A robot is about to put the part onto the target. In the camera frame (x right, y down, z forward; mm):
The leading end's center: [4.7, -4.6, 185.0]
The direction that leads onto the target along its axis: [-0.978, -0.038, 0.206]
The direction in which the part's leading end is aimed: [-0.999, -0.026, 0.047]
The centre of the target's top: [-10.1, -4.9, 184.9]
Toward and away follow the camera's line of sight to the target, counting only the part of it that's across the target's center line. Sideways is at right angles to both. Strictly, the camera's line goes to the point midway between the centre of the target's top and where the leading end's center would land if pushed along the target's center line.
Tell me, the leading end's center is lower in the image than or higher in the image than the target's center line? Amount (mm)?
0 mm
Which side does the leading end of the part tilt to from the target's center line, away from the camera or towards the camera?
Towards
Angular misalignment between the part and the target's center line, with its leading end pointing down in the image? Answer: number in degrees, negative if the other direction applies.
1
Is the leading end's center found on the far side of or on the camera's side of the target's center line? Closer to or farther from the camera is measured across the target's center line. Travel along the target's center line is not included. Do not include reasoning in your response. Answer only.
Far side
